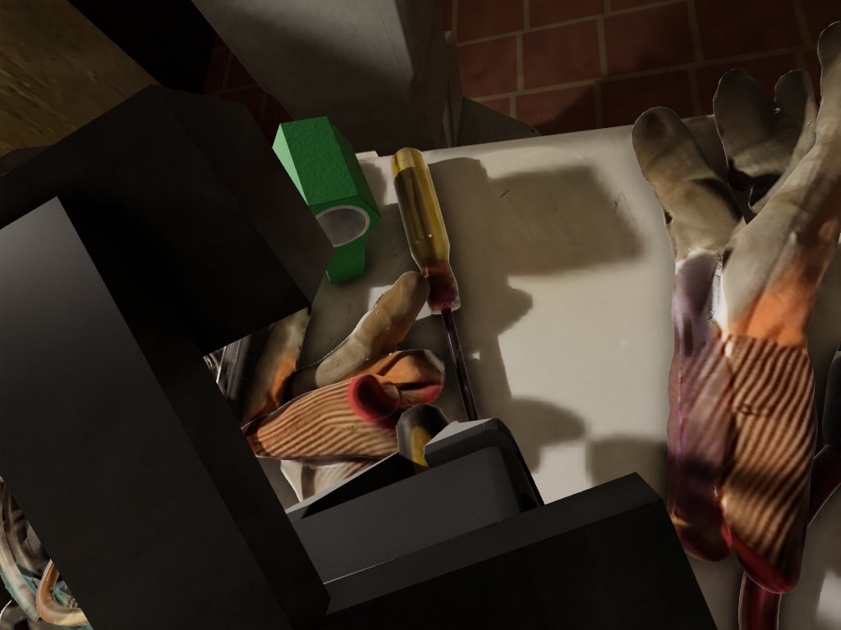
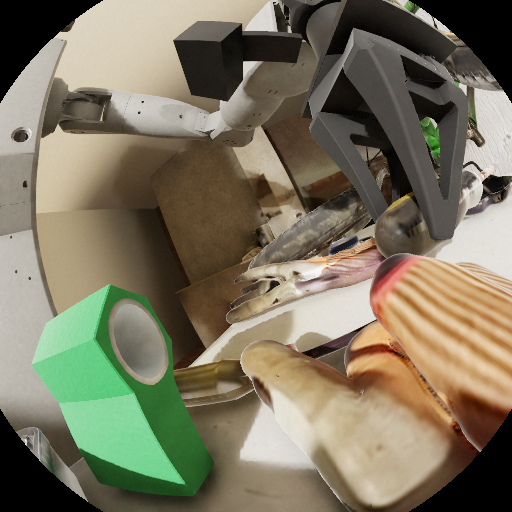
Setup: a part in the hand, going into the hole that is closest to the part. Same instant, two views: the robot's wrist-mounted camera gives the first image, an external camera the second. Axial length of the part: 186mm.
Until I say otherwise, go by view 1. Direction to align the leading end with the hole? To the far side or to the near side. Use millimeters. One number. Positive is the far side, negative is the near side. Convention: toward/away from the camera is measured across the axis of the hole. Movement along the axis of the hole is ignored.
-6
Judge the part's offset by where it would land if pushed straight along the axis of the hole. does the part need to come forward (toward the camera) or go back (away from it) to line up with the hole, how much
forward, 6 mm
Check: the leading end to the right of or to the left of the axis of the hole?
Right
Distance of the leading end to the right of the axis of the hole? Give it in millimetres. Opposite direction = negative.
4
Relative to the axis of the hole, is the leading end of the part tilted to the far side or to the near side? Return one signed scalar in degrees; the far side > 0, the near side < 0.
0
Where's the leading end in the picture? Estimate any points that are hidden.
(413, 406)
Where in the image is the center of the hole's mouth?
(339, 227)
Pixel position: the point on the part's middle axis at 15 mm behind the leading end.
(426, 438)
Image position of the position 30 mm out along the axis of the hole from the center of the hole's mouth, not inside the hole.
(356, 275)
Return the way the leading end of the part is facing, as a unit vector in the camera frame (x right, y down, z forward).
[-0.38, -0.87, 0.30]
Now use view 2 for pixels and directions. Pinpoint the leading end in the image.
(383, 245)
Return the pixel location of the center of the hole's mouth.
(141, 340)
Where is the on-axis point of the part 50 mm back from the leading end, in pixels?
(441, 207)
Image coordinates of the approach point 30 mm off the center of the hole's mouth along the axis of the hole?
(210, 313)
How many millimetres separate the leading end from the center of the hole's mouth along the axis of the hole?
99 mm
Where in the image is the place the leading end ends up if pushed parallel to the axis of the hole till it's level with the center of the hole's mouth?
(152, 352)
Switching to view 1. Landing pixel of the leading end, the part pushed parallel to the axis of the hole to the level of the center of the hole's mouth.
(347, 231)
